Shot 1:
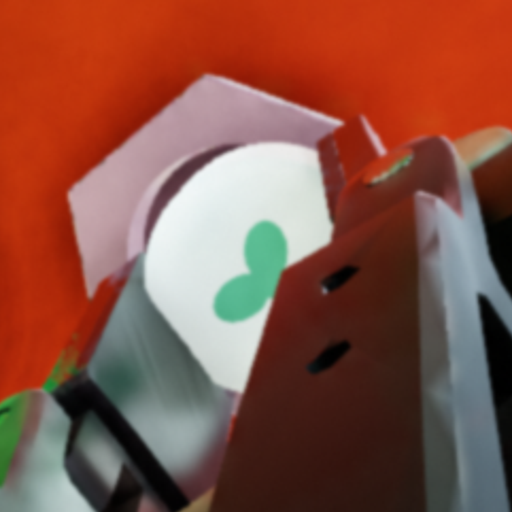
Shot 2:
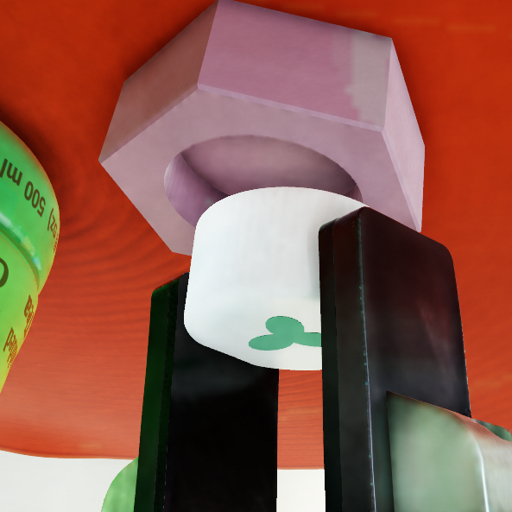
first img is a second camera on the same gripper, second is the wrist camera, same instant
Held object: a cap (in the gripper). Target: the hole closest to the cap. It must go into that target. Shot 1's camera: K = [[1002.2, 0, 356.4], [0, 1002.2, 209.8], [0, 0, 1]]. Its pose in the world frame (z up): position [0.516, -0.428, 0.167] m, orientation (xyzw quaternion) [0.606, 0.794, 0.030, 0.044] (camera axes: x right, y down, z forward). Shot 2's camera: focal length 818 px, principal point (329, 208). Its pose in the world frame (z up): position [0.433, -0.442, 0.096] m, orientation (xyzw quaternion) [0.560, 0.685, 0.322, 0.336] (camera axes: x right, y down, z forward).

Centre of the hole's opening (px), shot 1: (236, 254)
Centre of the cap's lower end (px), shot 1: (275, 251)
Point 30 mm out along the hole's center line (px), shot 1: (197, 291)
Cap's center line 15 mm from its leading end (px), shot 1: (267, 278)
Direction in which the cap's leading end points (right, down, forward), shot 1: [-0.01, -0.18, 0.98]
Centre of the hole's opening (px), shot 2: (263, 199)
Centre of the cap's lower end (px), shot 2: (297, 236)
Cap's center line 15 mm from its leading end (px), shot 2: (289, 329)
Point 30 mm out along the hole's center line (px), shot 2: (232, 374)
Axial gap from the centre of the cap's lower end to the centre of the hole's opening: 8.0 mm
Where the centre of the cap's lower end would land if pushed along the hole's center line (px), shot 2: (303, 194)
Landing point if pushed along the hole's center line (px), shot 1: (281, 243)
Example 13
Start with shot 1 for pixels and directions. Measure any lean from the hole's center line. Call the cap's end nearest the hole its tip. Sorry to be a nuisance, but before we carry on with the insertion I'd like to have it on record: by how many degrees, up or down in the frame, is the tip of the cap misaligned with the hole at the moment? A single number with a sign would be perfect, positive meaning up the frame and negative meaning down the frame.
+4.7°
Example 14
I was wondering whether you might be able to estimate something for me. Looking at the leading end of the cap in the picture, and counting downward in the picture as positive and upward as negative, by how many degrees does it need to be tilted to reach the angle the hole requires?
+4.7°
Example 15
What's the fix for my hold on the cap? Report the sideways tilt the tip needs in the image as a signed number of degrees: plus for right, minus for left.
2.4°
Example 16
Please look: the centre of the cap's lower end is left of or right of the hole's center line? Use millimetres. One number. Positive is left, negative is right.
-6.7
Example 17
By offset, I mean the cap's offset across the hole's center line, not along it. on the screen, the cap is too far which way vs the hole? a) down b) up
b
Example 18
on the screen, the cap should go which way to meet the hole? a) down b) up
a
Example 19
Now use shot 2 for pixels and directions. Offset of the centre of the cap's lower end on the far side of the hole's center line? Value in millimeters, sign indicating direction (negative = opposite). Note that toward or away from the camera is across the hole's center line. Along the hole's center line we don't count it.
-3.3
